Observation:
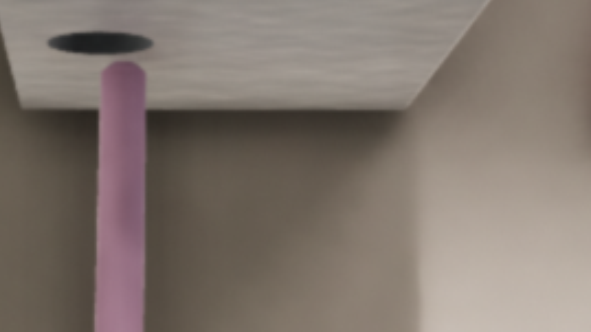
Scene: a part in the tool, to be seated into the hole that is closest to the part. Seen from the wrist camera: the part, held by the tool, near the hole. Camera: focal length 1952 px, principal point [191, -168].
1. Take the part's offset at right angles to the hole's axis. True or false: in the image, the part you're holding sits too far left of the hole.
False
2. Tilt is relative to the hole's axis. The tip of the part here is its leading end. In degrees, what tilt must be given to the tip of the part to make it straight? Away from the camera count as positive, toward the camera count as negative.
-10°
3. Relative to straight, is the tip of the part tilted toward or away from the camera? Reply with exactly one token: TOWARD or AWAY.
AWAY
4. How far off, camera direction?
4 mm too far from the camera.
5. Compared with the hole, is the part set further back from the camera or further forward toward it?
Further back
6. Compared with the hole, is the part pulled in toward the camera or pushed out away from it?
Pushed out
